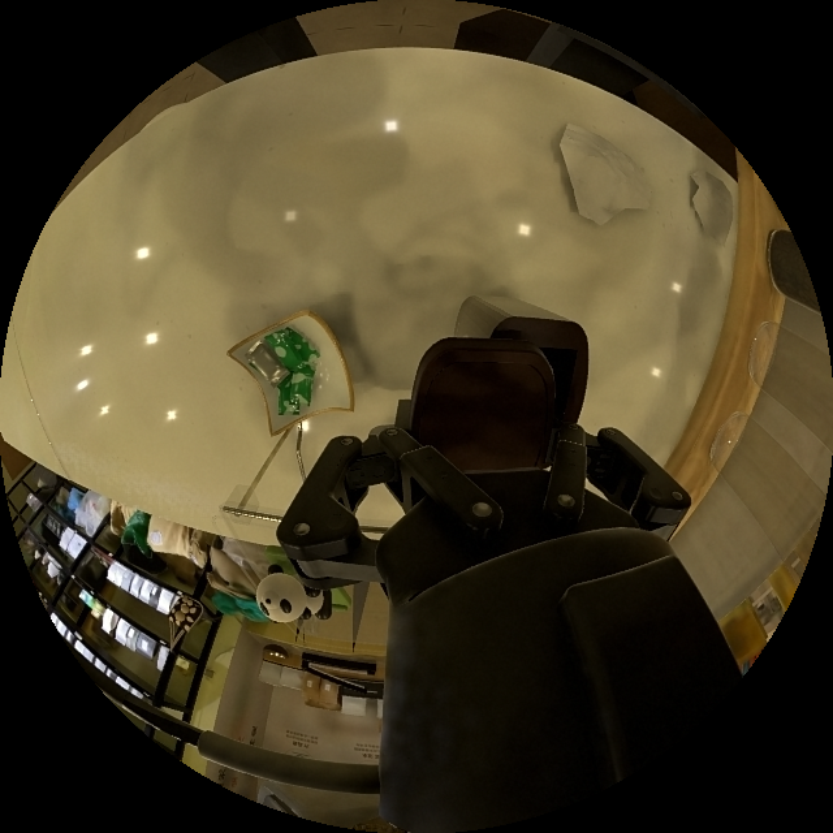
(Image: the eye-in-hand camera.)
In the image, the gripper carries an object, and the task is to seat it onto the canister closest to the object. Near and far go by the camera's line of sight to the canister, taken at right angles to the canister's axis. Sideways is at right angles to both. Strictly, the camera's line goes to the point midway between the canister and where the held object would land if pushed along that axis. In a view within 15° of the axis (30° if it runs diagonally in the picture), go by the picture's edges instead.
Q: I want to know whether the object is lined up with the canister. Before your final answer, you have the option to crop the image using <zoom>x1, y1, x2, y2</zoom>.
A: <zoom>260, 240, 620, 600</zoom>
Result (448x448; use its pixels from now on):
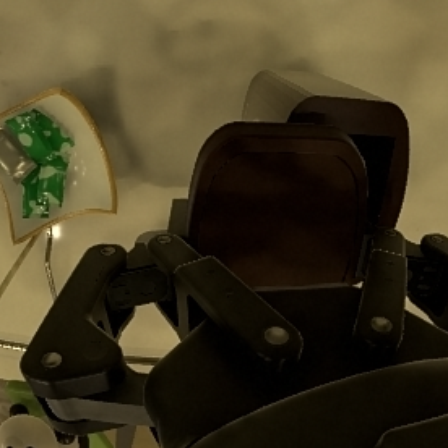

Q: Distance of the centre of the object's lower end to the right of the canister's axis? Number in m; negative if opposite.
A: -0.0320

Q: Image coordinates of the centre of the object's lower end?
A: [272, 241]

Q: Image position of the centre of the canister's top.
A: [339, 205]

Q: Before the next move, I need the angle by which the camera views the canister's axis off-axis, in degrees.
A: 35

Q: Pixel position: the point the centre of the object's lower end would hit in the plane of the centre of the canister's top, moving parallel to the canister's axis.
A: [268, 230]

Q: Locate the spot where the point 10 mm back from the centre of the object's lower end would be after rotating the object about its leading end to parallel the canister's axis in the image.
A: [277, 255]
